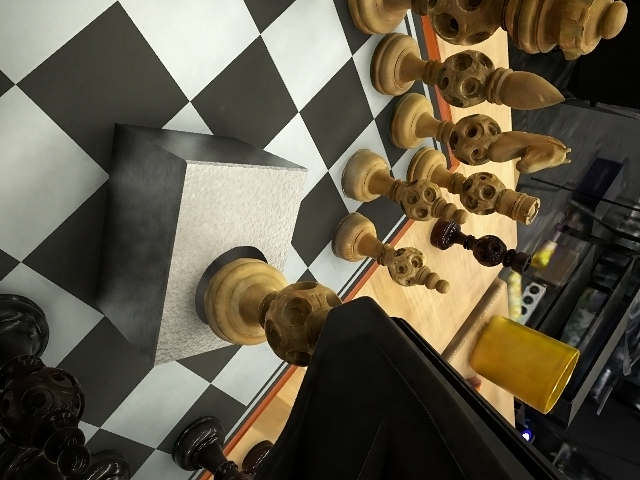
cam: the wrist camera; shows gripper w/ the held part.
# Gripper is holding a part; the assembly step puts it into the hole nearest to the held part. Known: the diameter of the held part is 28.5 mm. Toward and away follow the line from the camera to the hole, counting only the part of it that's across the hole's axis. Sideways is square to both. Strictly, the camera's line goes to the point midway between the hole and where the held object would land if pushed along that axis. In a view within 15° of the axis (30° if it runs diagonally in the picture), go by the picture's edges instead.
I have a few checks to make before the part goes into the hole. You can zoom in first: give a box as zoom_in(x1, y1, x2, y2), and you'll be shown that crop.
zoom_in(160, 180, 420, 440)
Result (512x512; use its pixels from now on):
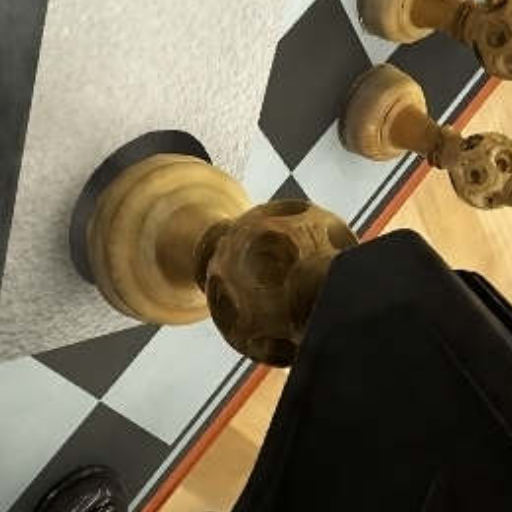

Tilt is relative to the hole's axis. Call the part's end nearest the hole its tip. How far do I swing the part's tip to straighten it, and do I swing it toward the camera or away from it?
26.6°, toward the camera

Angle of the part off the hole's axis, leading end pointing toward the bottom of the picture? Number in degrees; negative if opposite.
7.8

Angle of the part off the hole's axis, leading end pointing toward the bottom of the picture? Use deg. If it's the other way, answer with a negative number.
7.8
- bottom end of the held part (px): (166, 237)
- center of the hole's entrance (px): (144, 210)
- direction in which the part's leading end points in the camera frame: [-0.52, -0.01, 0.85]
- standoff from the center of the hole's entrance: 7 mm
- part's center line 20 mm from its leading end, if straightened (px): (243, 296)
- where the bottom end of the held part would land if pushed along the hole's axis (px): (142, 219)
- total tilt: 27.7°
